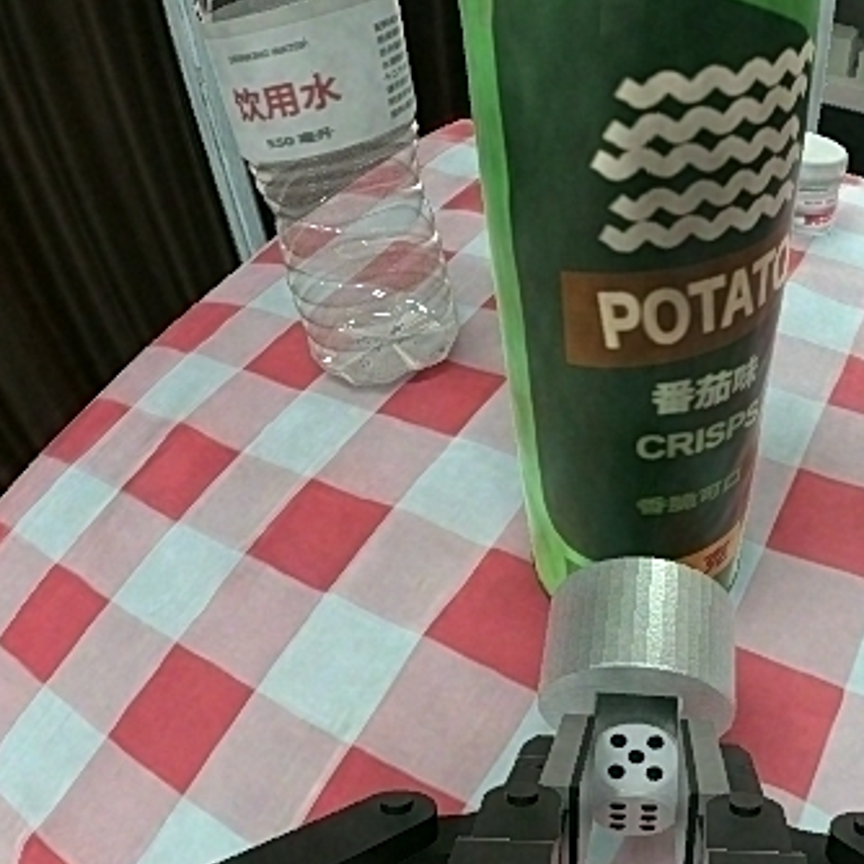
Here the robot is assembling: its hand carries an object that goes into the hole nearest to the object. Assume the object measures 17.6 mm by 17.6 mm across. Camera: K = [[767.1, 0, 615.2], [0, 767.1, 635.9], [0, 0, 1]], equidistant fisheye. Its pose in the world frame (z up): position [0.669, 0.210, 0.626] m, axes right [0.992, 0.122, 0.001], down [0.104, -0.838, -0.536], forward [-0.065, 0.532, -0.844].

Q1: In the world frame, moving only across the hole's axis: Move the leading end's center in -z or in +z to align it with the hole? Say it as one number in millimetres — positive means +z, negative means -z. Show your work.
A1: Move right ≈ -0.7 mm, along [1.00, 0.05, 0.00]
Move away from the camera ≈ -1.7 mm, along [0.00, 0.00, -1.00]
z: -0.7 × 0.0 + -1.7 × -1.0 = 1.7 mm
=> 1.7

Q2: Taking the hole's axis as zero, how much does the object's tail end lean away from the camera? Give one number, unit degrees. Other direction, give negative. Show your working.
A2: If it were straight, the object would be seen about 66° from end-on
It's seen about 56° from end-on
Its tail end leans 66 - 56 = 10° towards the camera, so its leading end points away from the camera
=> -10

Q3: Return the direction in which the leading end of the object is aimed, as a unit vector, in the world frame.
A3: [-0.06, 0.98, -0.17]

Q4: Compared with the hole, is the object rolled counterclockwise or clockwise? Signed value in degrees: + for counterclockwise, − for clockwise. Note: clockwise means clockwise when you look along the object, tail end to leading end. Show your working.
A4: Across its leading end, its midline runs from (596, 743) to (677, 747)
Matched to the hole, that would run from (596, 743) to (677, 747)
So it's rolled about 0°
=> 0

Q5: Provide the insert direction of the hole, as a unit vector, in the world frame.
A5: [-0.05, 1.00, 0.00]

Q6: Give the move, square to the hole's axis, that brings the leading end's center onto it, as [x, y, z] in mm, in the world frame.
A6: [-0.7, 0.0, 1.7]

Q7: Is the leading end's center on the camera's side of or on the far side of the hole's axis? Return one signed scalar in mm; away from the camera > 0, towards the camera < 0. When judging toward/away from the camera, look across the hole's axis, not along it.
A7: 1.7

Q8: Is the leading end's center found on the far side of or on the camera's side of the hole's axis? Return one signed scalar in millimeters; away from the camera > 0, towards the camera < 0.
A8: 1.7

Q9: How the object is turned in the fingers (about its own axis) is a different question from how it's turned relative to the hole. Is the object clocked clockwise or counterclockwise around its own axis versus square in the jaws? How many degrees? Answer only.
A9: 0°

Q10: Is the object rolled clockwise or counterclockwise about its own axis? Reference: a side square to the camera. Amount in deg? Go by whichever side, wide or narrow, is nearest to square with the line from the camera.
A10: 0°
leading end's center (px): (637, 745)
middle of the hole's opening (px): (635, 715)
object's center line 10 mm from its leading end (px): (634, 785)
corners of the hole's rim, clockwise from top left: (590, 691), (683, 697), (677, 736), (592, 731)
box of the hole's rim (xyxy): [590, 691, 683, 736]
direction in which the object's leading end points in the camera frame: [0.06, -0.74, 0.67]
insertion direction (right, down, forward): [0.07, -0.84, 0.53]
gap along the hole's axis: 6.3 mm
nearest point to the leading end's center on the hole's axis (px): (633, 741)
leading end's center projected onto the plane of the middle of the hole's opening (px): (638, 719)
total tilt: 10°
